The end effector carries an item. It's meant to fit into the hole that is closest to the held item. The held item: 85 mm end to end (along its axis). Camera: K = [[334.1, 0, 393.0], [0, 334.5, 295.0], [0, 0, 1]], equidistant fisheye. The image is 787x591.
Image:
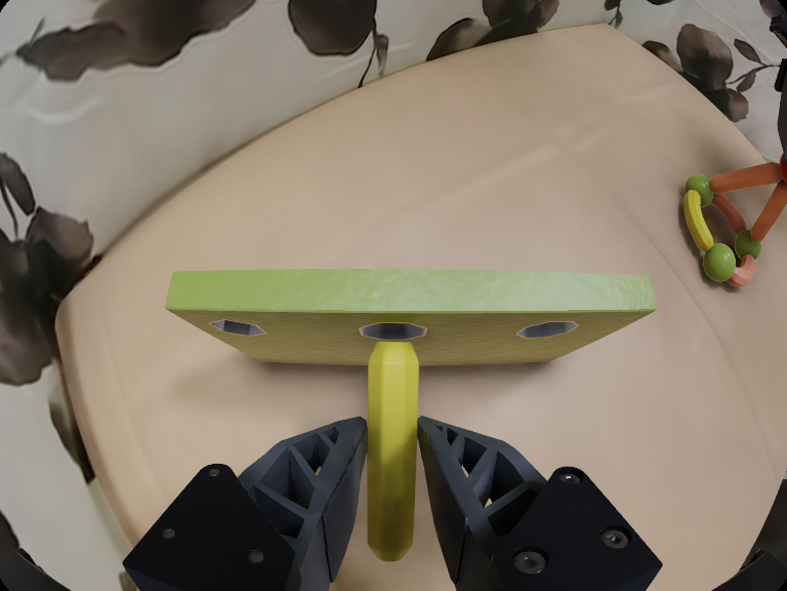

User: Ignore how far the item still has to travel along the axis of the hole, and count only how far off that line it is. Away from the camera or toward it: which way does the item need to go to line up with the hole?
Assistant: toward

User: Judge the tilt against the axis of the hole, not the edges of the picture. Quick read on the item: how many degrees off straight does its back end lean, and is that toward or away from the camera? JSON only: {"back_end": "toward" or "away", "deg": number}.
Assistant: {"back_end": "away", "deg": 12}
